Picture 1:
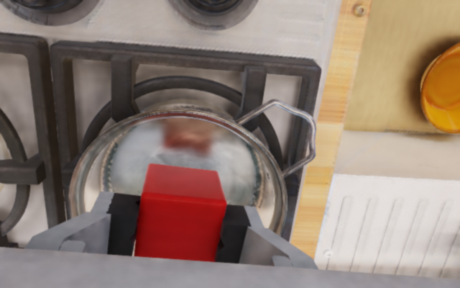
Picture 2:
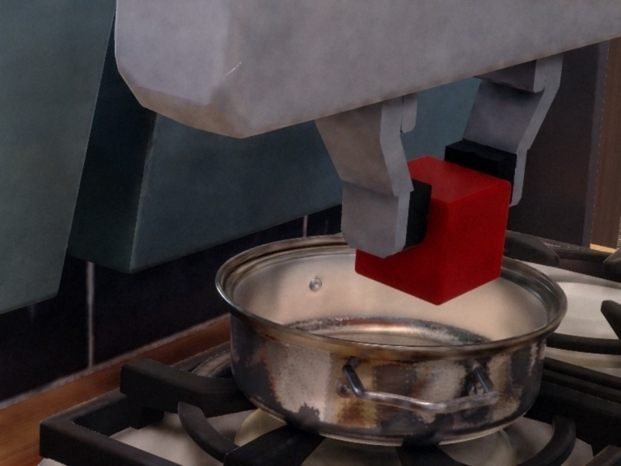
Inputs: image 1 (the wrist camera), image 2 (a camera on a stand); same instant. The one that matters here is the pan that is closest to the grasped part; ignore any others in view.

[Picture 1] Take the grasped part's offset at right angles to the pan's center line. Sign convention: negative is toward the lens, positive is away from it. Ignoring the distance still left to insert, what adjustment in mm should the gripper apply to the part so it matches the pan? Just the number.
10.9

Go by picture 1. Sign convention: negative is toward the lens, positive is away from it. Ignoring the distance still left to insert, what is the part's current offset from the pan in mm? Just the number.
-10.9

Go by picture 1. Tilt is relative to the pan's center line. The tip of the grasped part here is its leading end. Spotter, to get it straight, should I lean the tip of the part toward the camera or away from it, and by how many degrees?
Toward the camera, 4.2°

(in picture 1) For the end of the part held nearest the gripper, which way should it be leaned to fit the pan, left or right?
left

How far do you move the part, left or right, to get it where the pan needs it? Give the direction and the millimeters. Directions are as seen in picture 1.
1.6 mm right

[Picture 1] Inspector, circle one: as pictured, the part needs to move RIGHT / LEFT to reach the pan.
Right
